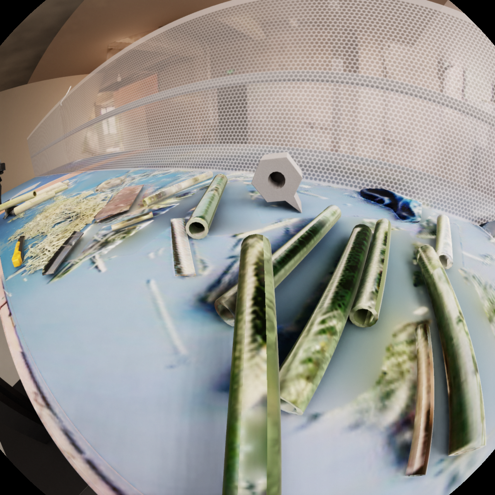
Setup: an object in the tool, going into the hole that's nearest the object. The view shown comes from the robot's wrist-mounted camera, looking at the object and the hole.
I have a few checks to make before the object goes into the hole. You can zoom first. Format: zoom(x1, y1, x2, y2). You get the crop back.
zoom(140, 110, 380, 350)
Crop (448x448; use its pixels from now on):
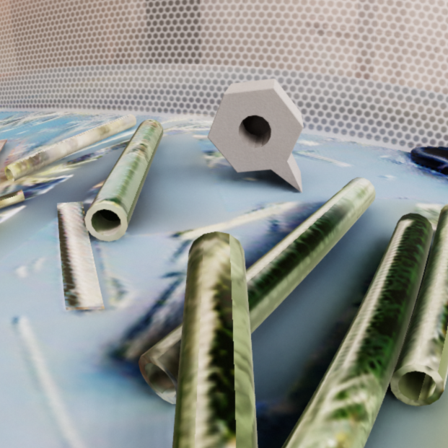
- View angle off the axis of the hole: 16 deg
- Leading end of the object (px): (216, 255)
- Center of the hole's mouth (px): (254, 131)

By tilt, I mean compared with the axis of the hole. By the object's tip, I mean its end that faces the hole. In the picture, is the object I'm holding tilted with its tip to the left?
Yes

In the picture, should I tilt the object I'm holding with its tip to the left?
No
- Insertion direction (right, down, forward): [0.18, -0.54, 0.82]
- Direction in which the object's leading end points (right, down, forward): [0.03, -0.62, 0.79]

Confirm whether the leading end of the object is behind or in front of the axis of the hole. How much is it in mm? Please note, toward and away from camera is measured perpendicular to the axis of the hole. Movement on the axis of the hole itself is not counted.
5.9 mm behind

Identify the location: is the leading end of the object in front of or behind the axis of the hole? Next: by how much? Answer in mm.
5.9 mm behind
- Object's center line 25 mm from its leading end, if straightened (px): (206, 290)

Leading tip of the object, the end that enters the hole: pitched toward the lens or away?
Toward the lens

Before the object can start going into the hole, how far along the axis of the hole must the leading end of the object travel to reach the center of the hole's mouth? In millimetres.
Hard to tell at this size: about 163 to 198 mm. A closer look would settle it.
